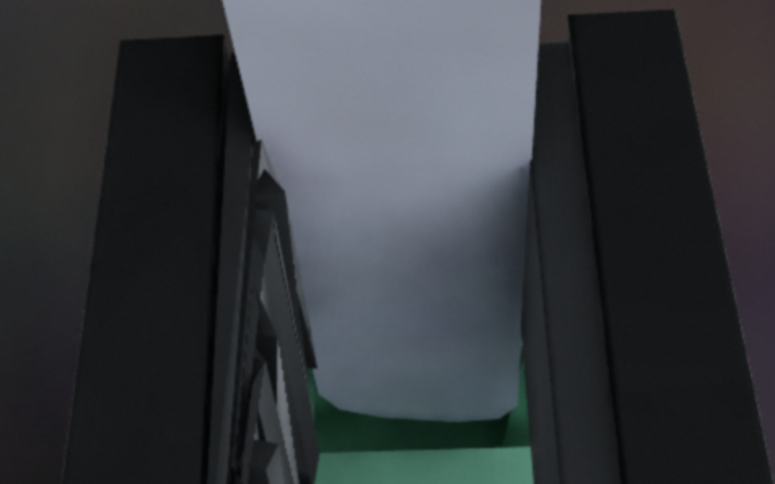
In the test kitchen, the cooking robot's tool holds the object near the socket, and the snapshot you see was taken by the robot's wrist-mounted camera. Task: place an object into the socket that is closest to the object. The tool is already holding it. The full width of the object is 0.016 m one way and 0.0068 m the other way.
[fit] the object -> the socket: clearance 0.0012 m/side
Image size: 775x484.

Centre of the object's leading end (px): (421, 380)
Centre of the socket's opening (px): (422, 398)
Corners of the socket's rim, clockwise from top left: (312, 351), (526, 345), (536, 446), (315, 453)
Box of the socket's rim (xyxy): [312, 345, 536, 453]
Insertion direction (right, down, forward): [0.00, 0.54, 0.84]
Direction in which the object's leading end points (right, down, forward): [0.08, 0.47, 0.88]
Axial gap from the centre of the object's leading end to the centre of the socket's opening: 2.7 mm
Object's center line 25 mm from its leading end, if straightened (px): (439, 237)
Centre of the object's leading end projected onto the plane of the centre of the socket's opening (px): (420, 393)
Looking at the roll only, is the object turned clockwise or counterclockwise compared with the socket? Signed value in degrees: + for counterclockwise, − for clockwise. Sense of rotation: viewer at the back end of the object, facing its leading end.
-7
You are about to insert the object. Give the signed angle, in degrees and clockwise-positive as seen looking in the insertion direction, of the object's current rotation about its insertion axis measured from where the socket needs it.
+7°
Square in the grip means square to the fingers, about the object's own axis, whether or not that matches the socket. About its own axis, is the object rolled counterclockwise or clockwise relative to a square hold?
Clockwise
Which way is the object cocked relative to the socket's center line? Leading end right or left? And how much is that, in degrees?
Right, 4 deg
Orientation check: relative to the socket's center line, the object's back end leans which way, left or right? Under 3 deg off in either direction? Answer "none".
Left
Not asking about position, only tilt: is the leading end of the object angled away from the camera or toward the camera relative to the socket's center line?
Away
